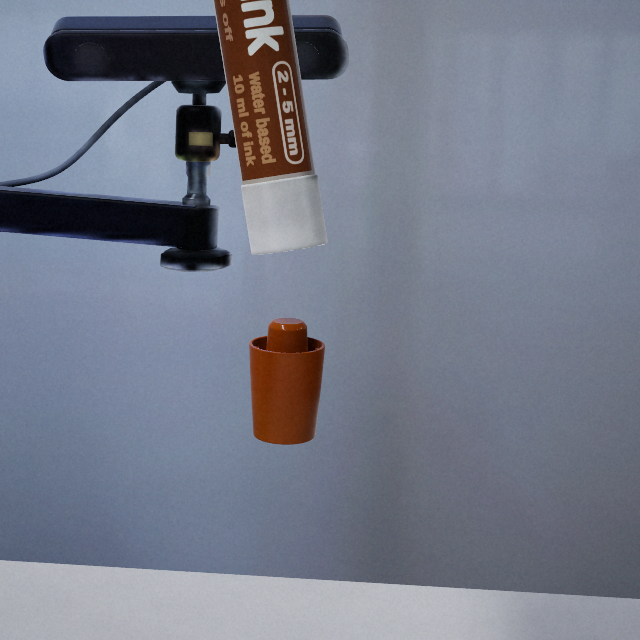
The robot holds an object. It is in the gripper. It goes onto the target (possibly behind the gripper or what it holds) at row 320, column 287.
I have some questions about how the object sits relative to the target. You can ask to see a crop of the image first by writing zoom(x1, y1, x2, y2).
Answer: zoom(130, 80, 420, 370)
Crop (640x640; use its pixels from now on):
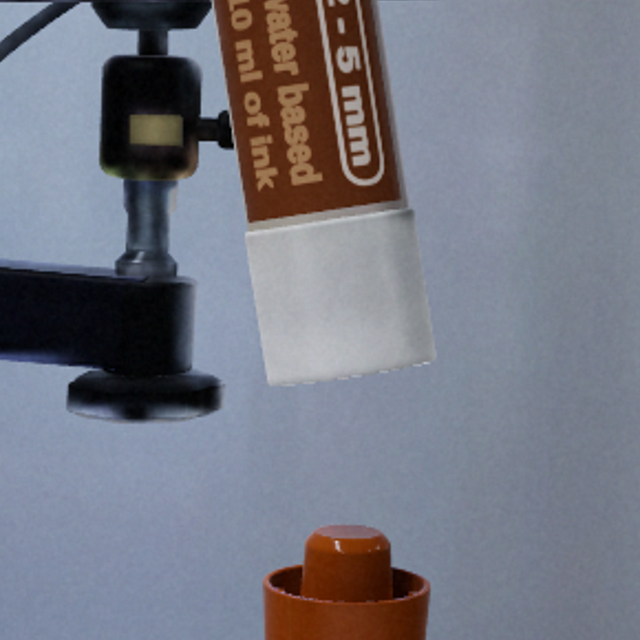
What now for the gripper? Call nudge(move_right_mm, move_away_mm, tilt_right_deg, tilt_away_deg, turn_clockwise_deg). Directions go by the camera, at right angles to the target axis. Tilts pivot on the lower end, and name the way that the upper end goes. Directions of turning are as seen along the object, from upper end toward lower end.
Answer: nudge(0.0, -0.3, 10, -6, 0)
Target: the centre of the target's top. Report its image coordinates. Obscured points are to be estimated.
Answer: (348, 531)
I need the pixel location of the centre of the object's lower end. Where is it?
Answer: (352, 372)
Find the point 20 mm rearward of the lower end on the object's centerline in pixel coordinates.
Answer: (323, 183)
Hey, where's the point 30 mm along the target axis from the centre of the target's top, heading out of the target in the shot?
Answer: (356, 250)
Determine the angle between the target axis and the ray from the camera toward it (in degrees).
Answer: 77°
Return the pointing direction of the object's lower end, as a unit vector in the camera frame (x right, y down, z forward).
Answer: [0.15, 0.98, 0.11]
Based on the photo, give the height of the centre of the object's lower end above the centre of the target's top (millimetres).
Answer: 17 mm
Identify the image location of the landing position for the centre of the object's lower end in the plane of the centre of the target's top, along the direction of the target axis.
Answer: (348, 530)
